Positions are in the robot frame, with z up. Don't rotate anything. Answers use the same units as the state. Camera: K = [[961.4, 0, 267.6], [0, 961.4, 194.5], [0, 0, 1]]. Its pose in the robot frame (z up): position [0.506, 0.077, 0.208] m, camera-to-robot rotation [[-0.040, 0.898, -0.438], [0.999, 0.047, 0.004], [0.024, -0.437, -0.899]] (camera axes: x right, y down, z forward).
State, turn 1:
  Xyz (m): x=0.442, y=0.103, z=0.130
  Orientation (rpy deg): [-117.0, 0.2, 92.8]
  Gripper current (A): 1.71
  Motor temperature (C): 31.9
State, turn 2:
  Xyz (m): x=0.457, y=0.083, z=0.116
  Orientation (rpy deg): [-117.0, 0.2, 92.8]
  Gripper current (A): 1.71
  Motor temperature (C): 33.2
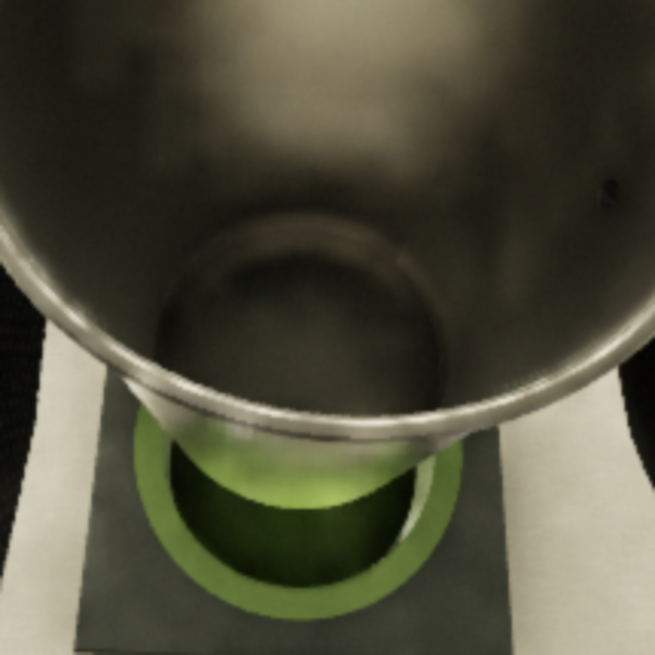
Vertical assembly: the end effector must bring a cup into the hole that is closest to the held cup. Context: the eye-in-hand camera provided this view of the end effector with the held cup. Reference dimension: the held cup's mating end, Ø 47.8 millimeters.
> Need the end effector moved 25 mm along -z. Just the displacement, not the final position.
x=0.000, y=0.000, z=-0.025
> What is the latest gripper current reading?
1.71 A
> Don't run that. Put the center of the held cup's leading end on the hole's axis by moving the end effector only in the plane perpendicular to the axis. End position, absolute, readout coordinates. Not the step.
x=0.463, y=0.085, z=0.116
